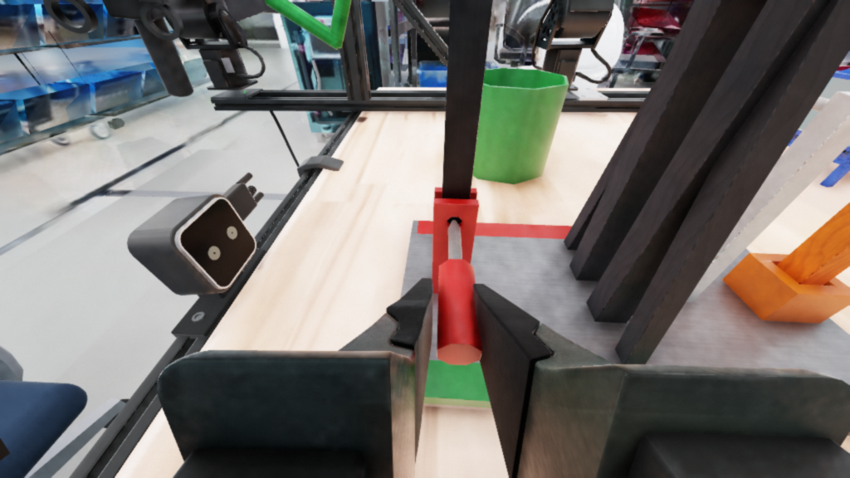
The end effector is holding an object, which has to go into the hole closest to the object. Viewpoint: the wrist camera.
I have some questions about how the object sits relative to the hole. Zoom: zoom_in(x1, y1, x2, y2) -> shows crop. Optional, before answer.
zoom_in(400, 170, 500, 270)
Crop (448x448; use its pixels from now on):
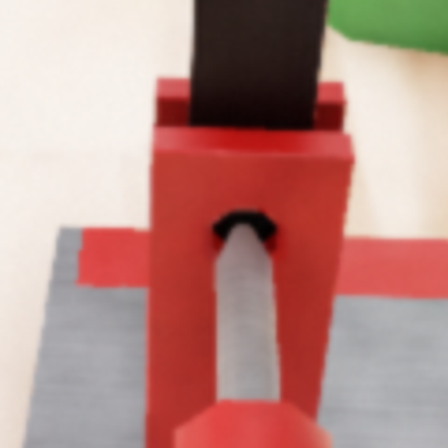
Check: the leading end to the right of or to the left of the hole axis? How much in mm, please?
0.3 mm left
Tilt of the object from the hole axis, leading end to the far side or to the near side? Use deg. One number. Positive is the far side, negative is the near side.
-1
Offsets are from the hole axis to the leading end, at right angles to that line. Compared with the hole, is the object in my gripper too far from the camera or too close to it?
It's too close to the camera.
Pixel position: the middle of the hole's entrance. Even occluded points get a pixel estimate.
(245, 242)
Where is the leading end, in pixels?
(242, 231)
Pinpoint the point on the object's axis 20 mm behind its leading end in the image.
(247, 354)
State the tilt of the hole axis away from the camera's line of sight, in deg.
37
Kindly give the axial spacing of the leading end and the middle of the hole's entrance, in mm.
1.6
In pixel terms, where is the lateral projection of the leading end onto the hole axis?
(245, 250)
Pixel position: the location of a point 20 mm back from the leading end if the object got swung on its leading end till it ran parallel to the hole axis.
(245, 352)
